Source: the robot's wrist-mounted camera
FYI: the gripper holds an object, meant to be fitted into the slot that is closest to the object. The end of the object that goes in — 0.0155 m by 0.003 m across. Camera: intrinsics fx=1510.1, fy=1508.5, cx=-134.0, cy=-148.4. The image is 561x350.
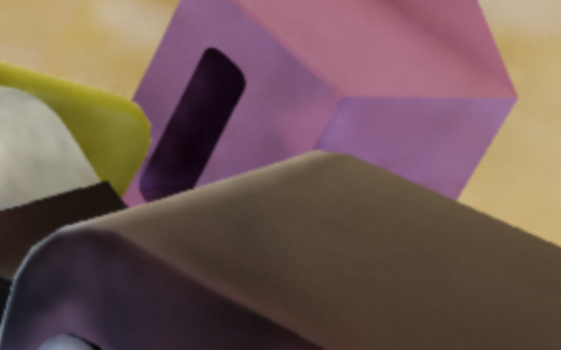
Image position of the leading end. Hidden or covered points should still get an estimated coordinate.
(130, 171)

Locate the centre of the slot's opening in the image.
(190, 136)

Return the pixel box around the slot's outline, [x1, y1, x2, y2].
[138, 47, 245, 223]

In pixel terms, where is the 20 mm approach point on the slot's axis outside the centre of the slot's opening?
(39, 138)

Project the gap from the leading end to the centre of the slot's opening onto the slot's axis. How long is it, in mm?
10.8 mm

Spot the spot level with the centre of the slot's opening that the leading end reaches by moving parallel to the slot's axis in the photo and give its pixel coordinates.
(209, 168)

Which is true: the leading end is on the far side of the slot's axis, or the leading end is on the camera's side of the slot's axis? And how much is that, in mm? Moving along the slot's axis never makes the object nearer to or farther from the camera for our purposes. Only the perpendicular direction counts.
Camera's side, 2.3 mm

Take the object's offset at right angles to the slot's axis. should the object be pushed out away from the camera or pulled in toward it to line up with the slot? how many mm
pushed out away from the camera, 2.3 mm
